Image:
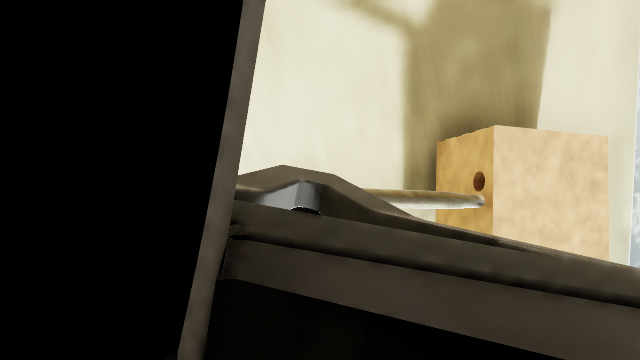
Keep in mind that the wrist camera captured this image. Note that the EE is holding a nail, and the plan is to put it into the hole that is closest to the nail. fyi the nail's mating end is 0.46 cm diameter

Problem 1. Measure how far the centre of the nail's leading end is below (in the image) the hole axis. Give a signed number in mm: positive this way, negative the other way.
5.4
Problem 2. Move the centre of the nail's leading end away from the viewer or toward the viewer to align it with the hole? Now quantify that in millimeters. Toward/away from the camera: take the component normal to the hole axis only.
2.6 mm away
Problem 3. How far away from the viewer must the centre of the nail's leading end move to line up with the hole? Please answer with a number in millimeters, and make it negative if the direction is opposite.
2.6
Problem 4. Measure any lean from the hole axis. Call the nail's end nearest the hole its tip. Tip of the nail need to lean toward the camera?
Yes
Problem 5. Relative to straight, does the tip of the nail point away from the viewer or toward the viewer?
away
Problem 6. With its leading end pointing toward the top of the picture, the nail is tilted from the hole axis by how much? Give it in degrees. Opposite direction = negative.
1
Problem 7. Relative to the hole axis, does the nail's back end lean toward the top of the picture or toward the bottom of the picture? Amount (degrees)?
1° down
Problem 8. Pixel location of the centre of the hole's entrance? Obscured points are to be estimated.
[478, 181]
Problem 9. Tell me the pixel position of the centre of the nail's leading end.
[480, 201]
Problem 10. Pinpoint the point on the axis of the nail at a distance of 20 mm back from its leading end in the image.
[421, 199]
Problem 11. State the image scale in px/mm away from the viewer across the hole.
2.1
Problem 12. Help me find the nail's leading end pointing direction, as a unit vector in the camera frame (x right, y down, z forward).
[0.90, 0.04, 0.42]
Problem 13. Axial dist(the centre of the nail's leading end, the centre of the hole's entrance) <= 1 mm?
Yes
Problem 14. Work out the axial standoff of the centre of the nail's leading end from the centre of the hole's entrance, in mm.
0.7
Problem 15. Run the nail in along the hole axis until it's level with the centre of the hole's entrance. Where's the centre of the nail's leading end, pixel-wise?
[483, 201]
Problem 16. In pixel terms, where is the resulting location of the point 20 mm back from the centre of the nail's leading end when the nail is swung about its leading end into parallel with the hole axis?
[413, 197]
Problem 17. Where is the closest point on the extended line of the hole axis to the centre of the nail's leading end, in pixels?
[476, 181]
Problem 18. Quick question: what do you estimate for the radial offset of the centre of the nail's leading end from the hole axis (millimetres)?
6.0
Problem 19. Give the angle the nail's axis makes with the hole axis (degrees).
10
